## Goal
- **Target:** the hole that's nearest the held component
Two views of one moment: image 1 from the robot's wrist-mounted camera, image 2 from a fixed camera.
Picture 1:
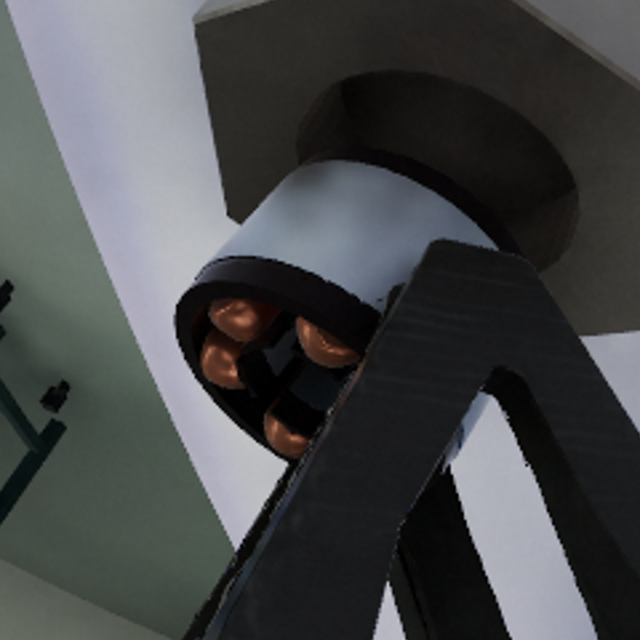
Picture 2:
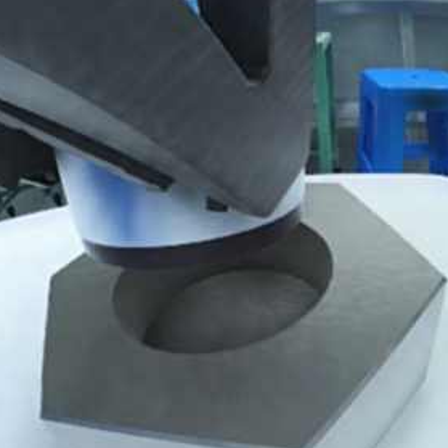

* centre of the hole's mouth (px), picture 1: [433, 187]
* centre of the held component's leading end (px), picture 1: [404, 259]
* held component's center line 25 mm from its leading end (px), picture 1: [297, 404]
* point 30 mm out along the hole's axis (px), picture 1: [347, 371]
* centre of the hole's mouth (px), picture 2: [218, 268]
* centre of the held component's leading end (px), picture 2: [190, 215]
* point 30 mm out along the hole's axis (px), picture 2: [171, 98]
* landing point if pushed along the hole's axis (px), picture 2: [206, 268]
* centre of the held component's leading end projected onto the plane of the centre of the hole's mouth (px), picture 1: [432, 199]

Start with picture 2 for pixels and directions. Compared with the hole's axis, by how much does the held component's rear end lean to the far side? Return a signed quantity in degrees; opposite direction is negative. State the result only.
6

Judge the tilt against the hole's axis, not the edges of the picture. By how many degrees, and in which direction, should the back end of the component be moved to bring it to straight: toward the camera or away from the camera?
6°, toward the camera

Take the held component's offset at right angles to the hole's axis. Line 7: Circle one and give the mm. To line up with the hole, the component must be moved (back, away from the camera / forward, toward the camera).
Forward, toward the camera, 1.1 mm

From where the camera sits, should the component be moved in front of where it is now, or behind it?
in front

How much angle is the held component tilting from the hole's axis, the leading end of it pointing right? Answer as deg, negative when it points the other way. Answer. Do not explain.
-7
